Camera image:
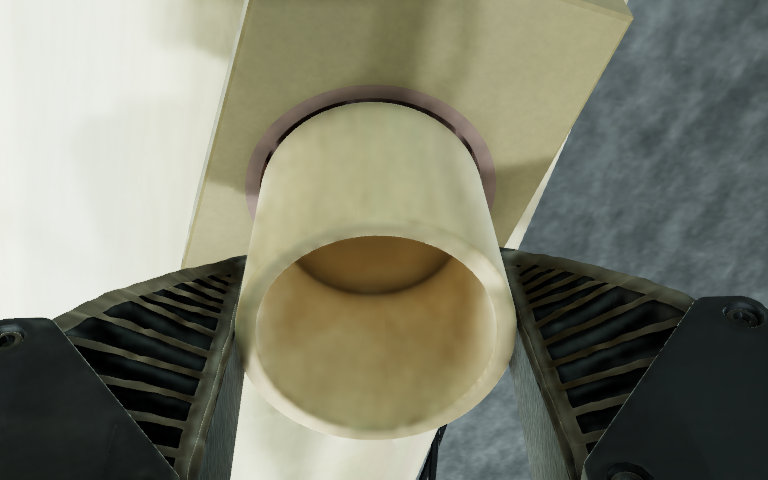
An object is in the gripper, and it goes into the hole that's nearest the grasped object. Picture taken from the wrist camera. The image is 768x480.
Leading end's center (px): [371, 204]
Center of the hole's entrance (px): [371, 194]
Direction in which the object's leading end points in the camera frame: [-0.03, -0.53, 0.85]
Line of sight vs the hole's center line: 37 deg
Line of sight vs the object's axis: 29 deg
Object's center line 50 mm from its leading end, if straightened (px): [378, 345]
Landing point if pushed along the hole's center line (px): [371, 192]
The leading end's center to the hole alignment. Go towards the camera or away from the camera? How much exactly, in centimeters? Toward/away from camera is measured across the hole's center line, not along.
Away, 0.1 cm
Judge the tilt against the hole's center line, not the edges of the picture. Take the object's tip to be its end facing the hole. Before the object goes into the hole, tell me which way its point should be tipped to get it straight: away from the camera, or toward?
Toward
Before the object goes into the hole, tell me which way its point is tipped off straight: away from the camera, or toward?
Away
